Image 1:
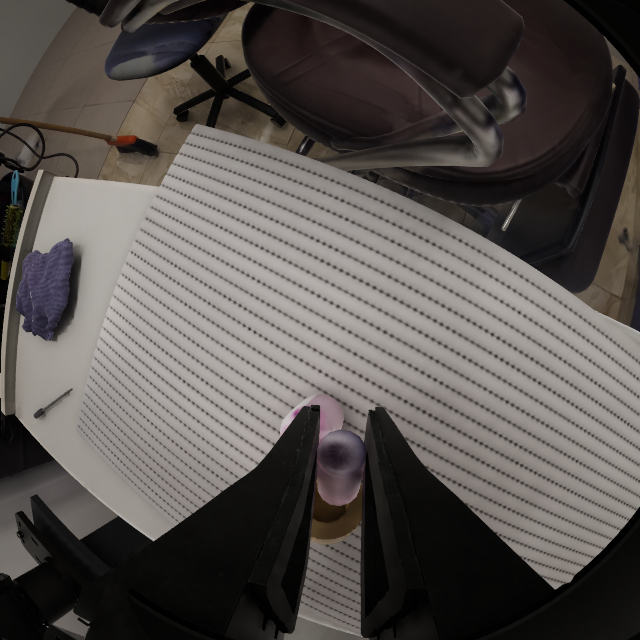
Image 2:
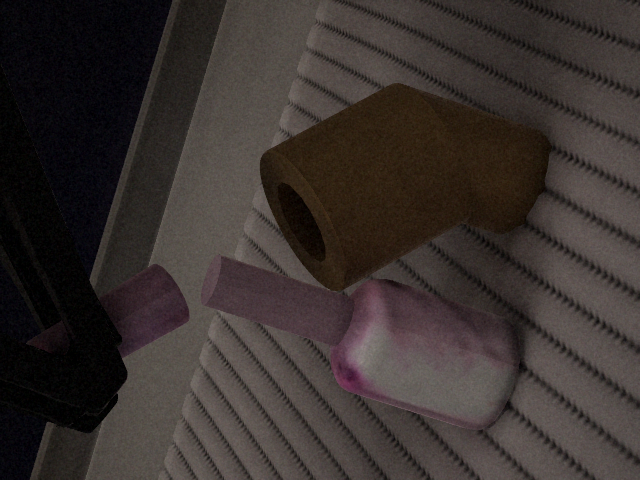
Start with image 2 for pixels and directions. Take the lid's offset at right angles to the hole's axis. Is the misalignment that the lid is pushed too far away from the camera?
Yes
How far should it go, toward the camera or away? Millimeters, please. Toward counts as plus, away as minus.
+4.2 mm
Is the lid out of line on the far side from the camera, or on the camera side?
On the far side from the camera, 4.2 mm.
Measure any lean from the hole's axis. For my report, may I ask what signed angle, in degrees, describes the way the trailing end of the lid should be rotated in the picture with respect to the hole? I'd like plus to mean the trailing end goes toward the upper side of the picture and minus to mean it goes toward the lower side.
+2°
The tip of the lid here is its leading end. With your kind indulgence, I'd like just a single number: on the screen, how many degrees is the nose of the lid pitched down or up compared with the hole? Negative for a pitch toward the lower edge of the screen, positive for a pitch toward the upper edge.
+2°
